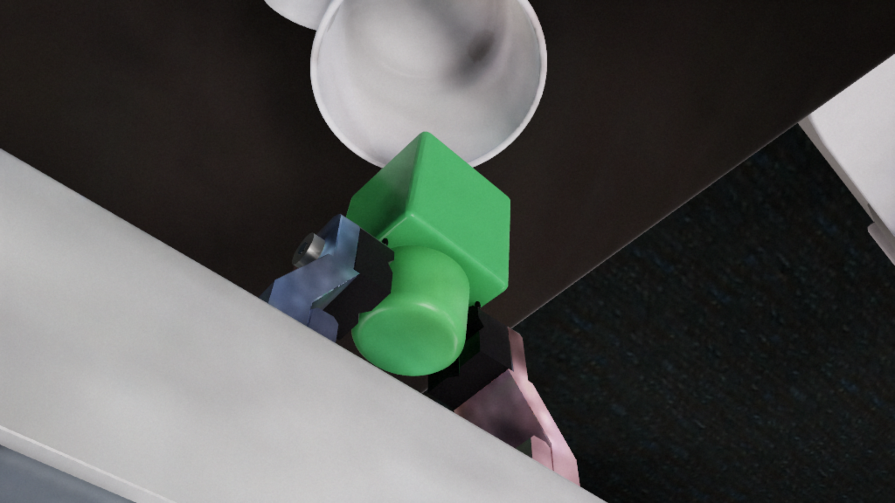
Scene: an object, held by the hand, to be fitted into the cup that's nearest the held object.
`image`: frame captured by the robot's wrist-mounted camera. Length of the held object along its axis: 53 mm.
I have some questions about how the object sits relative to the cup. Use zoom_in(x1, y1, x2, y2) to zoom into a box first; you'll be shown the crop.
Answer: zoom_in(260, 0, 710, 450)
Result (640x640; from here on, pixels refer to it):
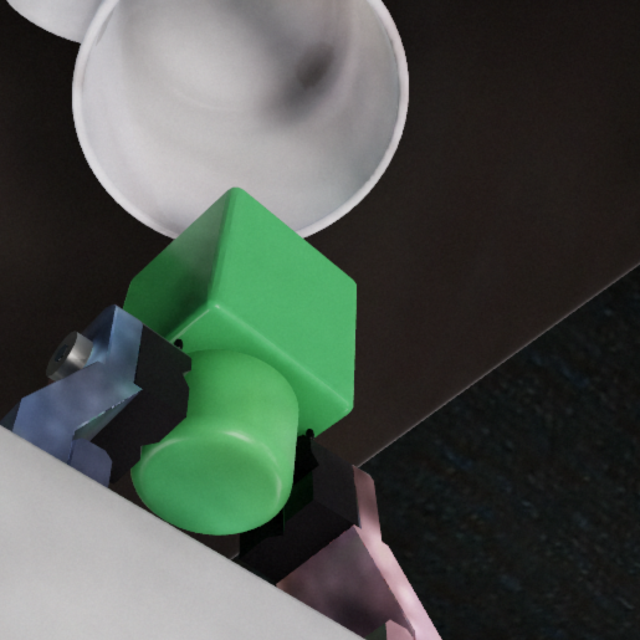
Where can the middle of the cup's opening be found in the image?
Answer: (241, 104)
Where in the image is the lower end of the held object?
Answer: (243, 282)
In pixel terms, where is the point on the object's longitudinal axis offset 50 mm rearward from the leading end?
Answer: (211, 473)
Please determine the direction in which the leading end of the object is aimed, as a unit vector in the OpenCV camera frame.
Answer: [0.08, -0.64, 0.76]
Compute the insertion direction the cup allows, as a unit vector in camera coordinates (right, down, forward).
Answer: [-0.05, -0.59, 0.80]
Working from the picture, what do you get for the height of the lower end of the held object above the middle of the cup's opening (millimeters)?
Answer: 18.6 mm
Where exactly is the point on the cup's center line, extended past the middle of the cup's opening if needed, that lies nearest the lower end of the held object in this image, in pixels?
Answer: (244, 147)
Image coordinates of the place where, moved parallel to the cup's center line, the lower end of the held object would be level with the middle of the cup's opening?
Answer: (240, 232)
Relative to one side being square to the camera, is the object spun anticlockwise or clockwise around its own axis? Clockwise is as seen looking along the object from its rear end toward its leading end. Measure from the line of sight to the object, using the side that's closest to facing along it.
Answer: Clockwise
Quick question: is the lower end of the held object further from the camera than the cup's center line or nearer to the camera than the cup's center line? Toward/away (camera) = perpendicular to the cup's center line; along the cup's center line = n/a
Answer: Further
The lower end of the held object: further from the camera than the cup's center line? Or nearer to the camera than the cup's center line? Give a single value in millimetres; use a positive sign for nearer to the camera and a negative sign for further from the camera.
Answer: -27.6
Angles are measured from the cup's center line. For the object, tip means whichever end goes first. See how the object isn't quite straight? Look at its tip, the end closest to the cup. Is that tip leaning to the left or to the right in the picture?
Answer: Right
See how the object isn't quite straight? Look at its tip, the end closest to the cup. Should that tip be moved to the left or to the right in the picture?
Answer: Left
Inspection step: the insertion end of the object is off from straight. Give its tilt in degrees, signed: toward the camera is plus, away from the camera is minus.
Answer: 4°
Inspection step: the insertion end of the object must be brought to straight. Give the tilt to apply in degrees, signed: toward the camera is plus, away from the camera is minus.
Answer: -4°
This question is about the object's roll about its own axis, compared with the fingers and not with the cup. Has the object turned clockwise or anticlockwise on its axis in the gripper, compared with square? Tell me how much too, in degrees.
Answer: Clockwise, 1 degree
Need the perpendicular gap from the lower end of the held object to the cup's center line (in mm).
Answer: 27.6 mm
